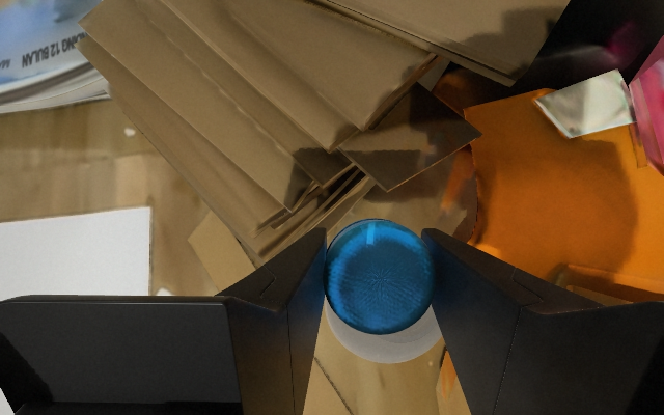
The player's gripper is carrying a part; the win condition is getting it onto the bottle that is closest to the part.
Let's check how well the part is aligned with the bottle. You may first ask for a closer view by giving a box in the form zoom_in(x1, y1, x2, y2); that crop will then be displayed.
zoom_in(260, 155, 520, 415)
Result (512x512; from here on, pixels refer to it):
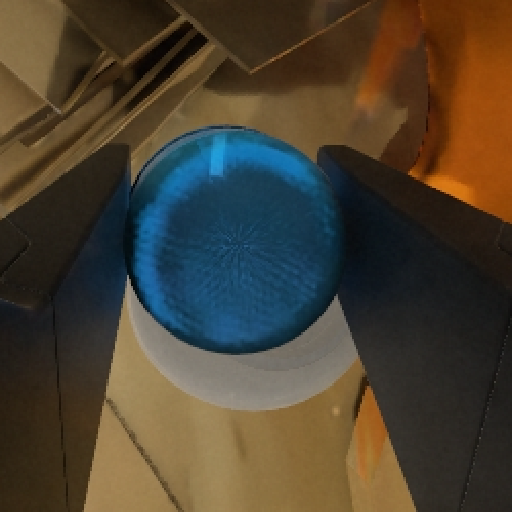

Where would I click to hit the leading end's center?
(224, 224)

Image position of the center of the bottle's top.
(280, 281)

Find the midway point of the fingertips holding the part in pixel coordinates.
(211, 175)

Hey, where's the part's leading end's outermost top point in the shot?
(223, 124)

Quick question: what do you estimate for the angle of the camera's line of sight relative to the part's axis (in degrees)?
12°

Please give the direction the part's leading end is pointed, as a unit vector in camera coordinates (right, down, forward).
[0.01, 0.02, 1.00]

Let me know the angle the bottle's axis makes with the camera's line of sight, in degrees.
10°

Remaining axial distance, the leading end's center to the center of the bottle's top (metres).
Hard to tell from nearly end-on: roughly 0.011 to 0.024 m. A look from the side would help.

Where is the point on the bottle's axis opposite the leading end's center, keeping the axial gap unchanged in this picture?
(297, 285)

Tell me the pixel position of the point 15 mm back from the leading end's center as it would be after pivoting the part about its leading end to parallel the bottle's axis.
(235, 219)

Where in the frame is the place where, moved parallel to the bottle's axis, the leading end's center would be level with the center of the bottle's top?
(216, 228)

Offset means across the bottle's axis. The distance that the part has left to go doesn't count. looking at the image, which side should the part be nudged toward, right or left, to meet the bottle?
right

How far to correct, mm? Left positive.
-11 mm

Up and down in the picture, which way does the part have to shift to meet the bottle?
Down

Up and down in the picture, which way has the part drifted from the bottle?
Up

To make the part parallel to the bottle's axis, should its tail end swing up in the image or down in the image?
up

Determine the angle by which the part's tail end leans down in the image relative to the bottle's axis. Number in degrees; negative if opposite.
12
